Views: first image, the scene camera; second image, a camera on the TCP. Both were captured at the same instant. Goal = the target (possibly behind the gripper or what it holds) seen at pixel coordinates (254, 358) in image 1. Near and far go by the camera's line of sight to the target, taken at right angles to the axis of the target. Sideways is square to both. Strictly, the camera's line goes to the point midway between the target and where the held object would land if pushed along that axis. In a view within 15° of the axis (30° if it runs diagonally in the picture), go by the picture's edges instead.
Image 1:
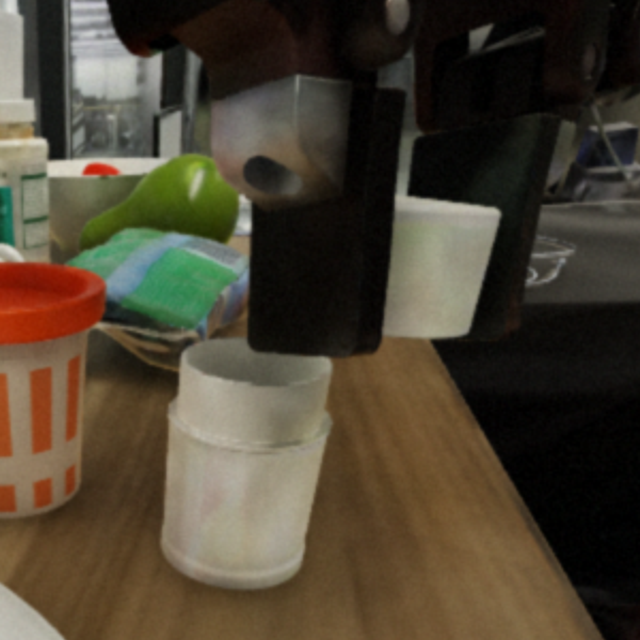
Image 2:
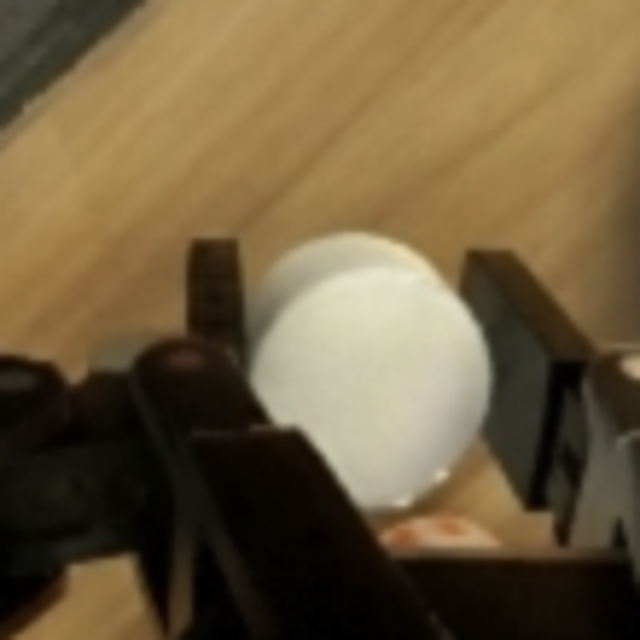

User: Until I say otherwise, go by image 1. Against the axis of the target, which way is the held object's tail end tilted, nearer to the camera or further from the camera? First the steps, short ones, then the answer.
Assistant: Leading end at [366, 321]
10 mm back along its center line: [379, 263]
If it were straight, that would be at [377, 264]
The difference has a component of 1.5 px further from the camera
At about 1.19 px/mm, that's 1.5 / 1.19 = 1.3 mm
Its tail end leans asin(1.3 / 10) = 7° that way, so its leading end points nearer to the camera
=> further
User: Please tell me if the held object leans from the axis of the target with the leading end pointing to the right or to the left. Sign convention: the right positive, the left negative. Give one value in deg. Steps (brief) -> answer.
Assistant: Leading end at [366, 321]
10 mm back along its center line: [379, 263]
If it were straight, that would be at [377, 264]
The difference has a component of 1.9 px to the right
At about 6.23 px/mm, that's 1.9 / 6.23 = 0.3 mm
Its tail end leans asin(0.3 / 10) = 2° that way, so its leading end points to the left
=> -2
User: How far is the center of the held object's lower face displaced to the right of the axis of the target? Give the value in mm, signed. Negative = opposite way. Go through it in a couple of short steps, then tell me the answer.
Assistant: Leading end at [366, 321], target at [254, 358]
Gap along the axis ≈ 9.7 mm
Pushed straight on, it lands at [355, 372]
Its miss has a component of 102.0 px to the right
Scale that way ≈ 5.4 px/mm
Offset = 102.0 / 5.4 = 18.9 mm
=> 18.9
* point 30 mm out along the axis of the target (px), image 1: [274, 197]
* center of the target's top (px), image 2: [379, 426]
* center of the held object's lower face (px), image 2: [347, 342]
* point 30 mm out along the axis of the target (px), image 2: [448, 501]
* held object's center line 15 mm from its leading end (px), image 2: [365, 378]
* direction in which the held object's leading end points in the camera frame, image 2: [-0.02, -0.28, 0.96]
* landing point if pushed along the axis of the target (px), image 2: [329, 325]
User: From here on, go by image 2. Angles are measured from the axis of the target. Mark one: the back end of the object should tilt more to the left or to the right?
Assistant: right
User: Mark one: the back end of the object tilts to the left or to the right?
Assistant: left
